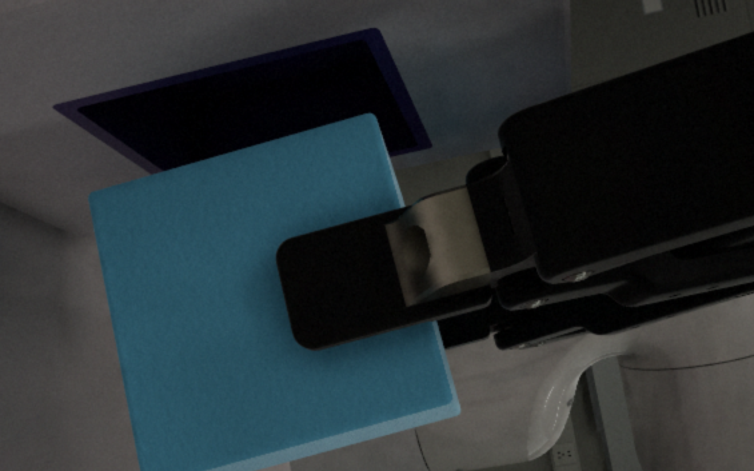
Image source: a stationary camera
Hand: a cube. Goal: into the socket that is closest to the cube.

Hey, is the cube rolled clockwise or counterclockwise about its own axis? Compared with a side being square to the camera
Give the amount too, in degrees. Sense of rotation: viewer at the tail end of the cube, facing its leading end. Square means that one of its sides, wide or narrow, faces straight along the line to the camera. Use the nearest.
10° counterclockwise

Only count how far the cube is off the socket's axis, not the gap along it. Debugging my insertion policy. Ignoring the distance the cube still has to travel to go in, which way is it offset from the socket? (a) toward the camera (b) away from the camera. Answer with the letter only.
b

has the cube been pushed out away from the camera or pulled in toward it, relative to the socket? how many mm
pushed out away from the camera, 3.7 mm

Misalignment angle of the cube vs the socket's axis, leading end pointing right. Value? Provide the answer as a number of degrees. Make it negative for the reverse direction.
-6

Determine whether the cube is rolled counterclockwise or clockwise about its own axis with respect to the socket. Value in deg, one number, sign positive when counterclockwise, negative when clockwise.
-5

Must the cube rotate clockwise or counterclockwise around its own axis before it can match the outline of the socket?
counterclockwise
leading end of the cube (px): x=264, y=192
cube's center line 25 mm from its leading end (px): x=288, y=294
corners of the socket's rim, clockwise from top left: x=74, y=108, x=364, y=38, x=418, y=146, x=197, y=194
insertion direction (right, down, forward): [-0.16, -0.96, 0.24]
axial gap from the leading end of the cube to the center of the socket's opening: 14.1 mm
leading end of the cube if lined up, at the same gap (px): x=274, y=186
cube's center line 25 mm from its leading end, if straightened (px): x=277, y=296
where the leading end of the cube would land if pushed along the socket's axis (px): x=257, y=136
